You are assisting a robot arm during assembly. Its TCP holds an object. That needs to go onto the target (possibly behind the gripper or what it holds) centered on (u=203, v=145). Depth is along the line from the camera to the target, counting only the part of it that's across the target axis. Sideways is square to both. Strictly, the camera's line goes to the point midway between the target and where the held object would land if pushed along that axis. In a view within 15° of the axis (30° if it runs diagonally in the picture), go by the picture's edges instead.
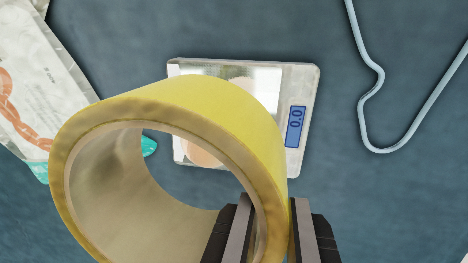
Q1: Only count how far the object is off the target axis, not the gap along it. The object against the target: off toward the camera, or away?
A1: toward the camera
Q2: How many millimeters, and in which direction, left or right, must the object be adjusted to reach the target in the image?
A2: 3.5 mm, left
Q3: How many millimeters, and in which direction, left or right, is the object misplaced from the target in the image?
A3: 3.5 mm, right
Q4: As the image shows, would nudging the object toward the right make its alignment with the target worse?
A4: Yes
